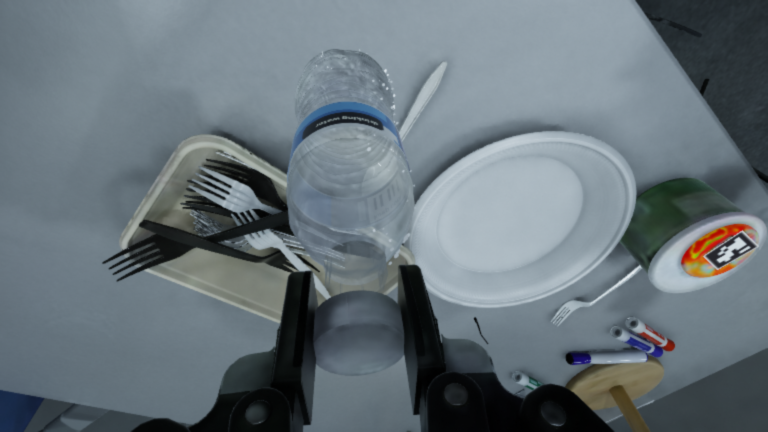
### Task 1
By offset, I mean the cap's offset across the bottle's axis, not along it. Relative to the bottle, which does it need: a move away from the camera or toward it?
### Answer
away
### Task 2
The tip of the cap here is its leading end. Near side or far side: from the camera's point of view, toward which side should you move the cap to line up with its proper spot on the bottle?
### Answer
Far side
